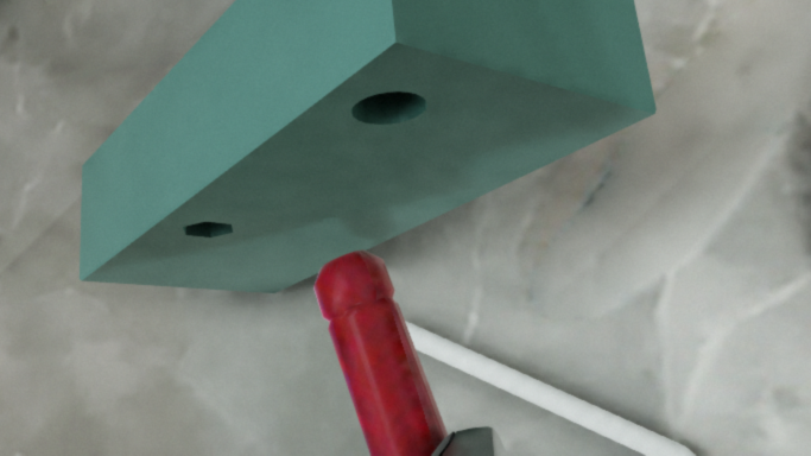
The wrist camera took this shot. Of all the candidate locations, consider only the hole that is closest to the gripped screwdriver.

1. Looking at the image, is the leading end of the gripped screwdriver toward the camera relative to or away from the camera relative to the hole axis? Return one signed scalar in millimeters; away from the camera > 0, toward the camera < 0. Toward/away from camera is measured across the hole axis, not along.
-9.6

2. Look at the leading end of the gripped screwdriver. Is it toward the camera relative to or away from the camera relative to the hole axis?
Toward

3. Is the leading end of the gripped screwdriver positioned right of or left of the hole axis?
Left

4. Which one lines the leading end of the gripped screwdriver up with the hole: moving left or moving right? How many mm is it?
Right, 7.0 mm

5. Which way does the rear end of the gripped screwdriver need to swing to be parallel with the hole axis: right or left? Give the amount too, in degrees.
Left, 15°

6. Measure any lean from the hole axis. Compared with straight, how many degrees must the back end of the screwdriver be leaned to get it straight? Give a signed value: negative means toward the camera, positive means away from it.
-3°
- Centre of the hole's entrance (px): (389,108)
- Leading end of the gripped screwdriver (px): (342,256)
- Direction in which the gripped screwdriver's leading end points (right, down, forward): [-0.34, -0.90, 0.26]
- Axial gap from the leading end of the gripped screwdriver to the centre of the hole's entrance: 21.3 mm
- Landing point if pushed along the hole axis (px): (329,79)
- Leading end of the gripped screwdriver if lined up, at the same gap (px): (405,271)
